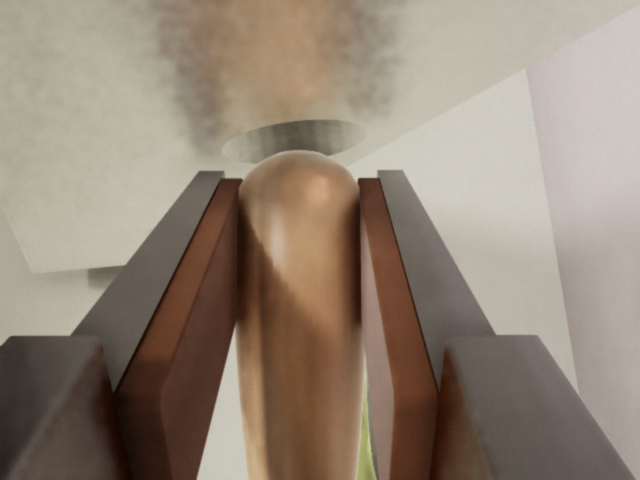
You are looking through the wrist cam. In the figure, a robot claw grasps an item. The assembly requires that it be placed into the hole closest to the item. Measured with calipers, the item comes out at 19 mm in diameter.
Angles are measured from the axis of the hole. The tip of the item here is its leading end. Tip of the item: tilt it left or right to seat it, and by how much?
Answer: Left by 7°
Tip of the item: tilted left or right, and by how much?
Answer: Right by 7°
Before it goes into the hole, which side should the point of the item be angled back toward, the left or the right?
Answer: It should be angled back toward the left.
